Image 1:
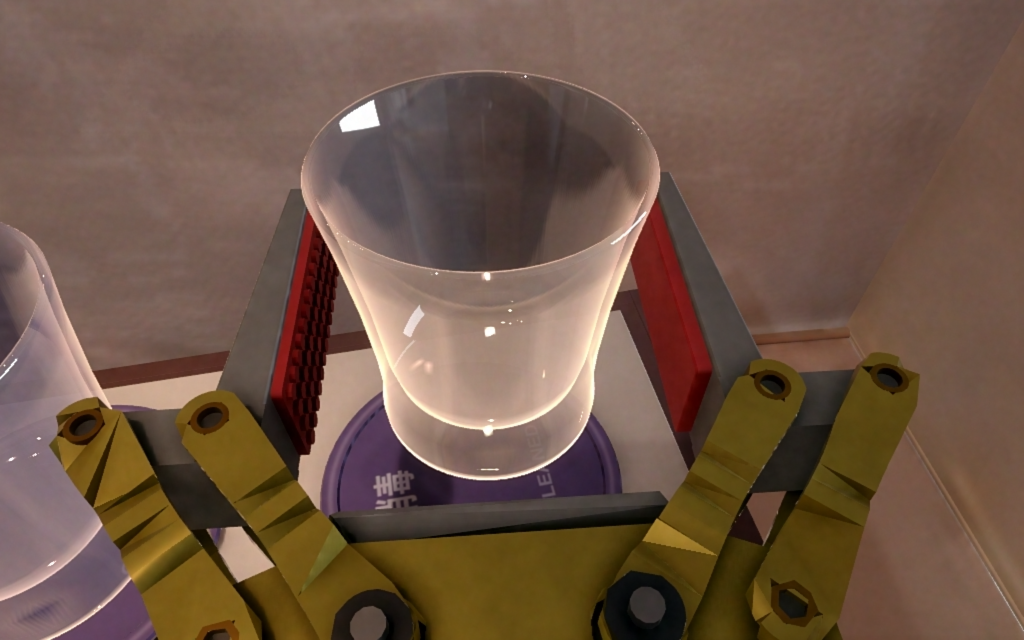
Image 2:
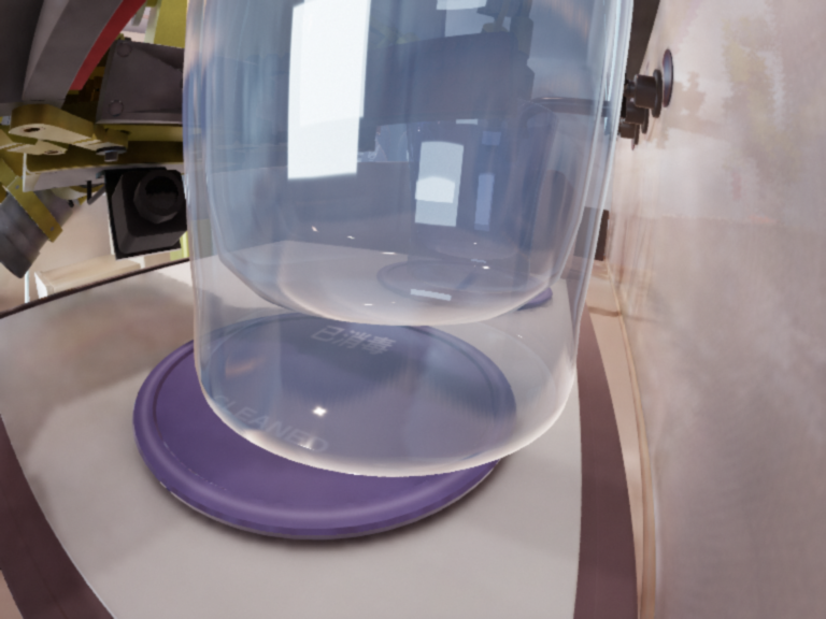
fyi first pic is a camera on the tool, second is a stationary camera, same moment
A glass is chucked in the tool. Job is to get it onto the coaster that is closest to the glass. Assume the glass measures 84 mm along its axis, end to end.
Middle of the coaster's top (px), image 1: [472, 478]
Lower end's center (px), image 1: [489, 390]
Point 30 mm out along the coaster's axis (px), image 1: [469, 421]
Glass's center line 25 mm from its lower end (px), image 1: [487, 336]
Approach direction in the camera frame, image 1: [-0.01, 0.67, 0.74]
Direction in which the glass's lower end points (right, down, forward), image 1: [-0.01, 0.67, 0.74]
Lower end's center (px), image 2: [385, 355]
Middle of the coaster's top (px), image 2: [321, 376]
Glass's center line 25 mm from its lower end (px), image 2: [393, 209]
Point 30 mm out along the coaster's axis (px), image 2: [319, 248]
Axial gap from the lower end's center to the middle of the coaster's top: 14.5 mm
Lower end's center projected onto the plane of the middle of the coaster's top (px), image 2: [383, 422]
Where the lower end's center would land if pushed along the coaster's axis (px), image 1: [489, 417]

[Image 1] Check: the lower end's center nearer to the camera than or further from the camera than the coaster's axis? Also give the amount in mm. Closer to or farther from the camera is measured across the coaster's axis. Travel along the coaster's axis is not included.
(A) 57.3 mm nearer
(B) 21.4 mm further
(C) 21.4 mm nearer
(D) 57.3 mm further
B

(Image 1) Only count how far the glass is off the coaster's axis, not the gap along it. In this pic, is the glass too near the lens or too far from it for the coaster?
Too far

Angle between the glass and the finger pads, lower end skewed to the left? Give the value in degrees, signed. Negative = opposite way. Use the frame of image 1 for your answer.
1

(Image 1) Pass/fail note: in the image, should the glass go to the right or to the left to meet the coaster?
To the left

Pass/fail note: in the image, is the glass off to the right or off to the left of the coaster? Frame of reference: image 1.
Off to the right

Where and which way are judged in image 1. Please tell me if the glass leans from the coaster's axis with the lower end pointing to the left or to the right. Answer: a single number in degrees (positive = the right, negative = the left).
0

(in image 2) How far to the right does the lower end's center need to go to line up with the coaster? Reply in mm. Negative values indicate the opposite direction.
-12.8
